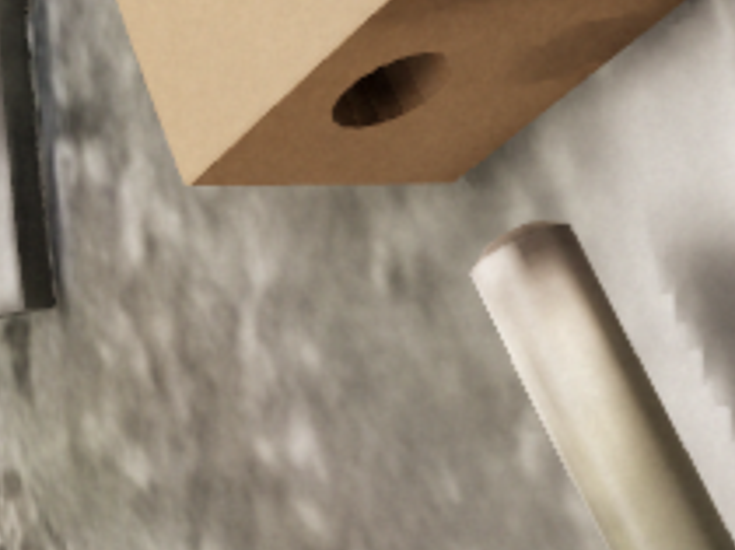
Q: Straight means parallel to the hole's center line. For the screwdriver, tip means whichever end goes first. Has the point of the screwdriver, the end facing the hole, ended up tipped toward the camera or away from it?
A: Toward the camera
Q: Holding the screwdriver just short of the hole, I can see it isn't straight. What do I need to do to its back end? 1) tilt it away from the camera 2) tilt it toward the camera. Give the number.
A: 2
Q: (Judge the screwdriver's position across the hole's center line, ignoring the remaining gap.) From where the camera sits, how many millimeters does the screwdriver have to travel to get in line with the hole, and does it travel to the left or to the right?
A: 5 mm, to the left
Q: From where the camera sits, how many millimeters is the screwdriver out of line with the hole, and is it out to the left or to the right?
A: 5 mm, to the right
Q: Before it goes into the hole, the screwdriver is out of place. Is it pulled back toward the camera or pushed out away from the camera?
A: Pushed out
